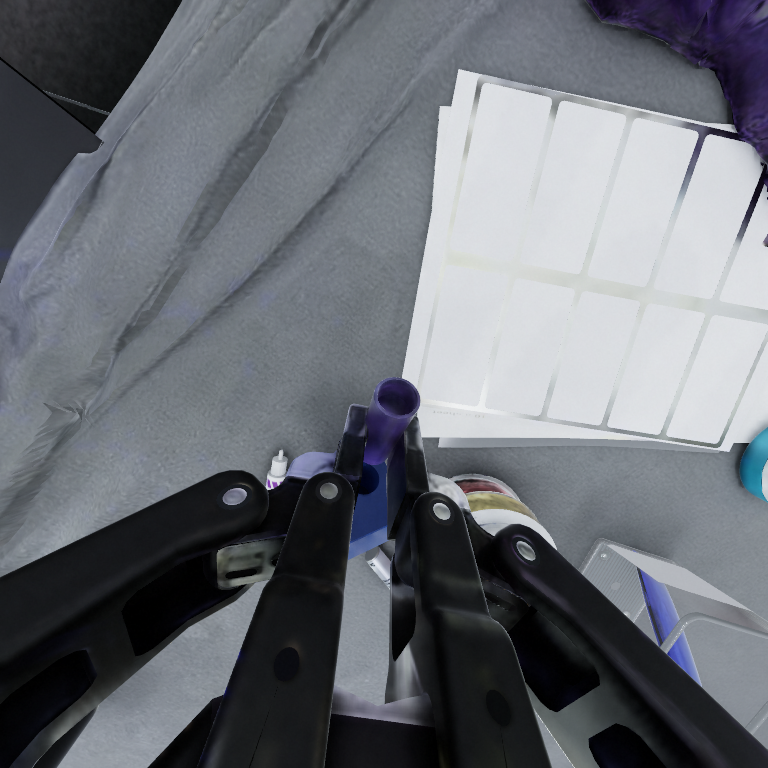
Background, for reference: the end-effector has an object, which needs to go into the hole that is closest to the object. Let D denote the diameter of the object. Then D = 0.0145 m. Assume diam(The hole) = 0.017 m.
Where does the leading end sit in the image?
[373, 448]
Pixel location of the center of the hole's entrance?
[363, 478]
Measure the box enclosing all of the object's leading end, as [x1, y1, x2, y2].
[356, 432, 389, 465]
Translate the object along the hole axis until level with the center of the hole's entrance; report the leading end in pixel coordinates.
[361, 481]
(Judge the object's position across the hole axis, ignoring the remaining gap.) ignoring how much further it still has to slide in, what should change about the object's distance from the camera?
make it farther
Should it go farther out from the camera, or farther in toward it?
Farther out from the camera, 2.1 mm.
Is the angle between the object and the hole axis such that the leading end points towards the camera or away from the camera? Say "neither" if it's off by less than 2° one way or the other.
Away
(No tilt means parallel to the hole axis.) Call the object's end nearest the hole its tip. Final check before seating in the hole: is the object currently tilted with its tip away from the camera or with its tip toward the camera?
It is tilted with its tip 11° away from the camera.
